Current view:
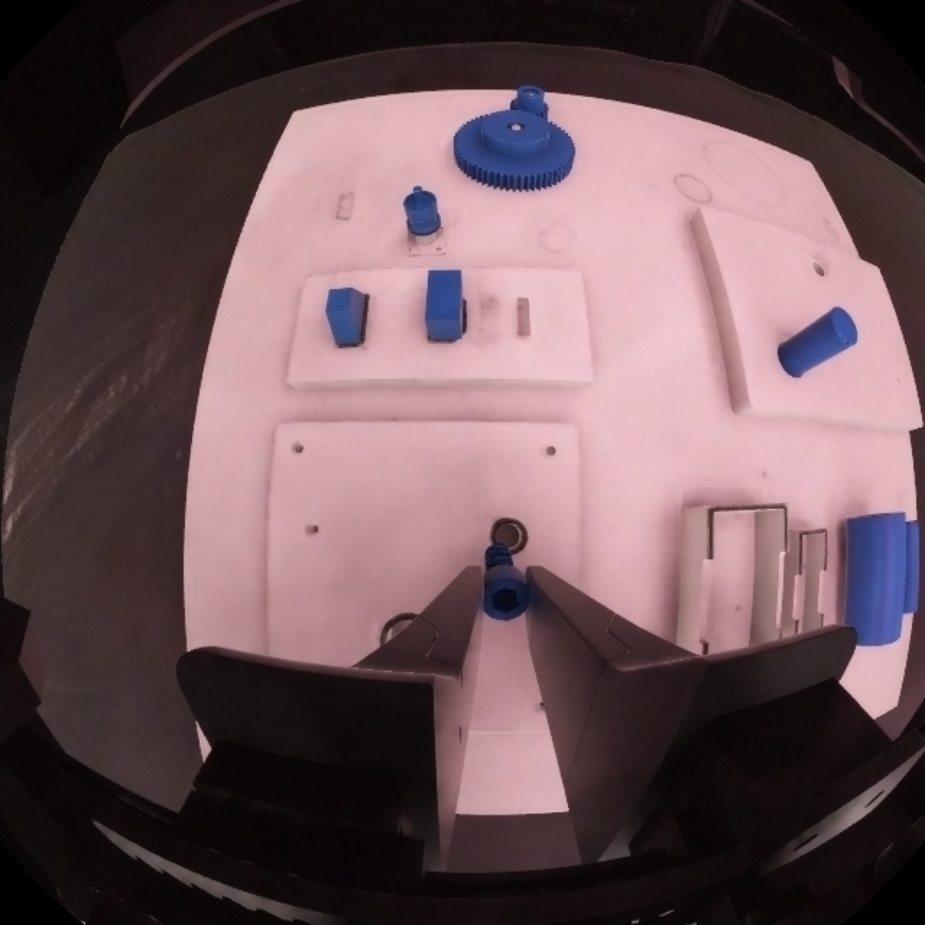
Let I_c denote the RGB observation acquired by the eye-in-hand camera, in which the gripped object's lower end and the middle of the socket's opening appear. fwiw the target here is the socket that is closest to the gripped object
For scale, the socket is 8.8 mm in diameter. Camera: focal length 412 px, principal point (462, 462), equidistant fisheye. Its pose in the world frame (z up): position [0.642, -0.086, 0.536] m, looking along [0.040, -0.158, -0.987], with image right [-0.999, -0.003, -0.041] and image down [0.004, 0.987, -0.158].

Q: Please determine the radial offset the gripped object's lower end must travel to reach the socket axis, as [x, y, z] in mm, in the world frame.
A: [-4.0, -5.4, 0.0]
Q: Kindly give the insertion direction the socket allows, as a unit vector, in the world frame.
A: [0.00, 0.00, -1.00]
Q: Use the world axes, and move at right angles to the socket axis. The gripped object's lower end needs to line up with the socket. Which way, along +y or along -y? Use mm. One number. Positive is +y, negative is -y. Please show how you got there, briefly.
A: Move right ≈ 4.0 mm, along [-1.00, 0.00, 0.00]
Move toward the bottom of the picture ≈ -5.3 mm, along [0.00, 1.00, 0.00]
y: 4.0 × 0.0 + -5.3 × 1.0 = -5.3 mm
=> -5.3
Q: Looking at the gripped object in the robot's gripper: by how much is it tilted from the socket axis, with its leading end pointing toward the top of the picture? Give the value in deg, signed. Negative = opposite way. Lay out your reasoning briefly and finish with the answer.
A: Leading end at (497, 554)
20 mm back along its center line: (502, 585)
If it were straight, that would be at (501, 559)
The difference has a component of 26.6 px toward the bottom of the picture
At about 3.73 px/mm, that's 26.6 / 3.73 = 7.1 mm
Its back end leans asin(7.1 / 20) = 21° that way, so its leading end points toward the top of the picture
=> 21
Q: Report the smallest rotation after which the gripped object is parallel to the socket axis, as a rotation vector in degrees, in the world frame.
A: [21, 2, 0]
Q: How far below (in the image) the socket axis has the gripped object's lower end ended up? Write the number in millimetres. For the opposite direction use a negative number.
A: 5.3
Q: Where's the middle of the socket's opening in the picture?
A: (508, 536)
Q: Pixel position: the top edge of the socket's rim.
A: (508, 523)
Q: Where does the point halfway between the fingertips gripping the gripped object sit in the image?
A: (497, 584)
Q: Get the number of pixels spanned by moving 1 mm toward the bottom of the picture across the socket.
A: 3.0
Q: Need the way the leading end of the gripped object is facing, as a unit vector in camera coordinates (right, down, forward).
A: [0.01, -0.20, 0.98]
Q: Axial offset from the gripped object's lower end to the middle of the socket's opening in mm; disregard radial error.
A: Unclear when looking along the axis: roughly 0 to 14 mm. A side view would help.
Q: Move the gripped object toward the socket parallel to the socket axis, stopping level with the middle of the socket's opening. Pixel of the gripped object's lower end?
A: (496, 552)
